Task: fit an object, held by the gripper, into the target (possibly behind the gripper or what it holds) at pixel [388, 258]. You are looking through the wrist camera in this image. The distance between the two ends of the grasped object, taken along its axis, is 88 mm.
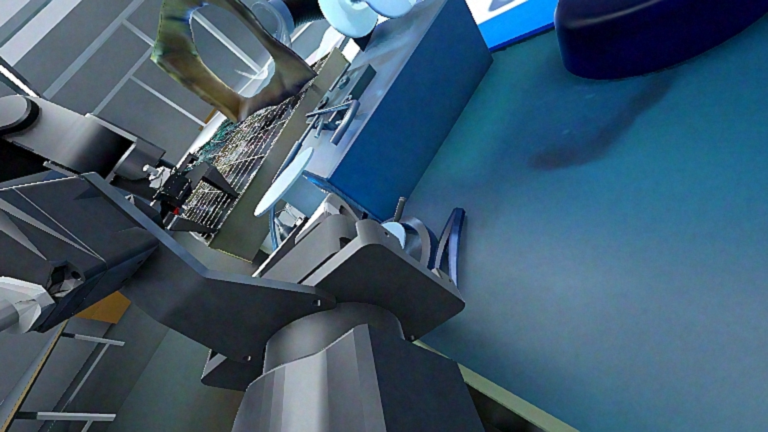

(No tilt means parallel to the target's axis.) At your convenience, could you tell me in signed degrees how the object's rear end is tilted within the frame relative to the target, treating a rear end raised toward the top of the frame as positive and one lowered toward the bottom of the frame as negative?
+5°
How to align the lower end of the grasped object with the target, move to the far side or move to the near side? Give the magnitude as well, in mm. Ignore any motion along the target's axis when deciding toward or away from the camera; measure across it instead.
6 mm to the near side
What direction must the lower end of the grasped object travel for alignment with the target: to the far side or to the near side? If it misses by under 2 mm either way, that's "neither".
Near side
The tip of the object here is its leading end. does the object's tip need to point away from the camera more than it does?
yes
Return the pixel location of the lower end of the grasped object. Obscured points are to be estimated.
(377, 252)
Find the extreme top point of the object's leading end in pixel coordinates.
(398, 223)
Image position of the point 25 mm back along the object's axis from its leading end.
(355, 234)
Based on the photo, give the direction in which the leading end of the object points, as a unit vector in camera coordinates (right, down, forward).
[0.67, 0.58, 0.46]
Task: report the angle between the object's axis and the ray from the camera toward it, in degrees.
59
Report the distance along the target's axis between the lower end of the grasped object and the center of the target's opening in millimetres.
8 mm
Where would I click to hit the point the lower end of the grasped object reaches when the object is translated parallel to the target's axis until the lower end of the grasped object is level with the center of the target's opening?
(384, 255)
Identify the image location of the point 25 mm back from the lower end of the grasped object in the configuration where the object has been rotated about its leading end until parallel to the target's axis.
(355, 238)
